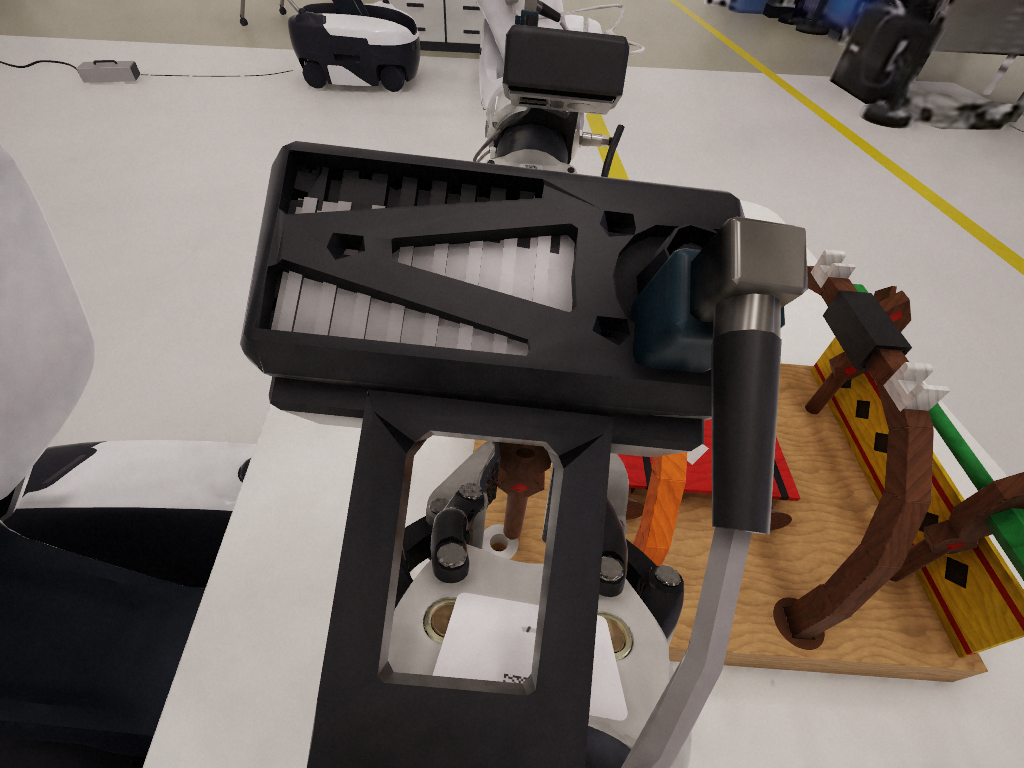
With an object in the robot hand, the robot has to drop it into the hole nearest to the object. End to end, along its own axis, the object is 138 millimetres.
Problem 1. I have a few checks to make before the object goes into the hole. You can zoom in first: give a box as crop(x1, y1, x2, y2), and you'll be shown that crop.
crop(450, 470, 550, 570)
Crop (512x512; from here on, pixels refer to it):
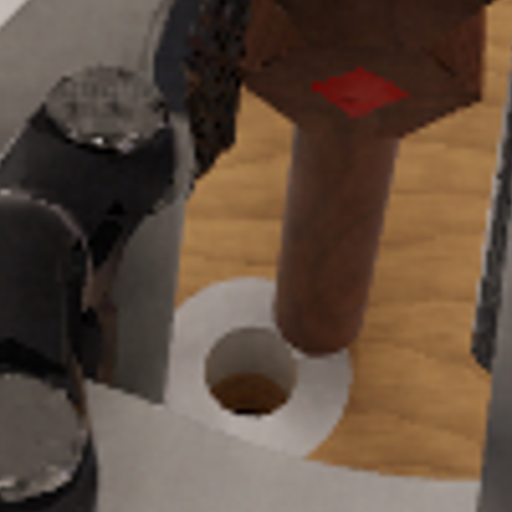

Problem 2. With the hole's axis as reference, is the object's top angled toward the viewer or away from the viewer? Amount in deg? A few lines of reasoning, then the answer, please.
If it were straight, the object would be seen about 26° from end-on
It's seen about 20° from end-on
Its top leans 26 - 20 = 6° toward the viewer, so its bottom points away from the viewer
Final answer: toward, 6 degrees

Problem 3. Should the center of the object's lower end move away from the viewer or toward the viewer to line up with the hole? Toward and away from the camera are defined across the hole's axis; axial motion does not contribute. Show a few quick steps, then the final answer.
Bottom at [317, 322], hole at [251, 371]
Gap along the axis ≈ 5.7 mm
Pushed straight in, it lands at [314, 343]
Its miss has a component of 36.0 px away from the viewer
Scale that way ≈ 7.9 px/mm
Offset = 36.0 / 7.9 = 4.6 mm
Final answer: toward

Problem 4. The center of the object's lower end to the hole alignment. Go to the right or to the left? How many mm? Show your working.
Bottom at [317, 322], hole at [251, 371]
Gap along the axis ≈ 5.7 mm
Pushed straight in, it lands at [314, 343]
Its miss has a component of 59.0 px to the right
Scale that way ≈ 8.28 px/mm
Offset = 59.0 / 8.28 = 7.1 mm
Final answer: left, 7.1 mm
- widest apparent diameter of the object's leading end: 80 px
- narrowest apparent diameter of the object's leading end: 77 px
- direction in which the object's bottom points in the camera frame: [-0.06, 0.61, 0.79]
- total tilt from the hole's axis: 5 degrees
